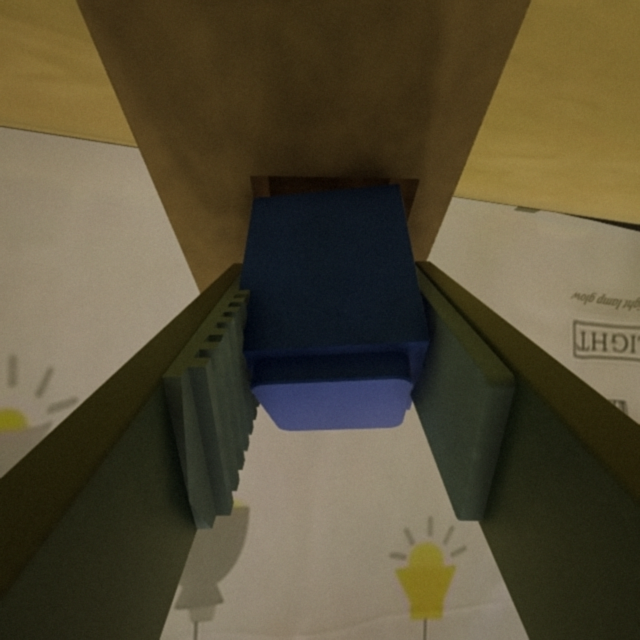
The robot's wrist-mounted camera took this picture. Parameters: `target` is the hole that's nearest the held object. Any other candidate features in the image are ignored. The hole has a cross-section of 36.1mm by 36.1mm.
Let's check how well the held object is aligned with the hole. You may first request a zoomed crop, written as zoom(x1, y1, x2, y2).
zoom(200, 120, 540, 460)
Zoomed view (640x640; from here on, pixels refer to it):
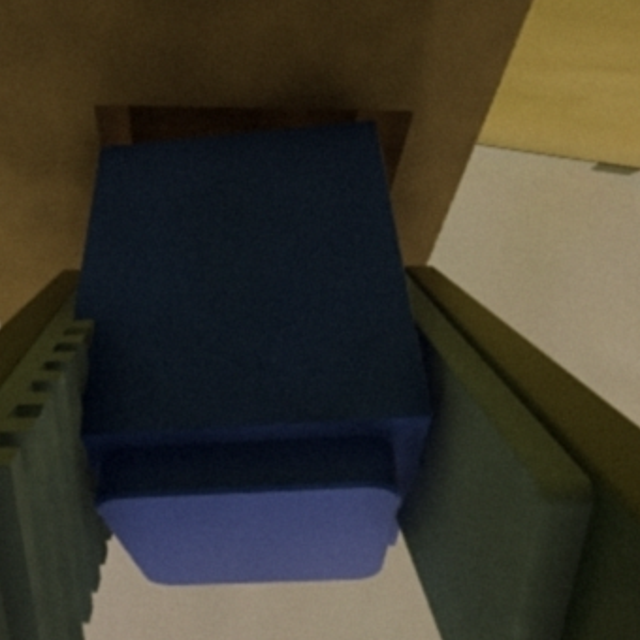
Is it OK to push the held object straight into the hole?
No. Turn the held object 8 deg clockwise, as seen from its rear end. Then slide it straight in.
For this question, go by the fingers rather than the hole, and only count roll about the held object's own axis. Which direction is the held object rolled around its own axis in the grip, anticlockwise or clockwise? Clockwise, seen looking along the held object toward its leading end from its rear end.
Anticlockwise
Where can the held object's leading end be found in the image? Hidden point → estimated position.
[247, 232]
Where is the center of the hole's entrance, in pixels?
[246, 225]
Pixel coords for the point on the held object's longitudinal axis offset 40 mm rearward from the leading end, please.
[253, 514]
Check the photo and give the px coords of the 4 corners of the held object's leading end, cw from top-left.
[99, 145], [376, 118], [361, 299], [155, 314]
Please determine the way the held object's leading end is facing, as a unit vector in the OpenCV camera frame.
[0.00, -0.84, 0.55]
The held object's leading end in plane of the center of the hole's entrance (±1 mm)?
Yes
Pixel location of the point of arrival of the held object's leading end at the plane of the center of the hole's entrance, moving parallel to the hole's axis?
[247, 229]
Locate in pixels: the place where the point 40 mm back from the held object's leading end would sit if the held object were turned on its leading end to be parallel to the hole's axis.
[255, 514]
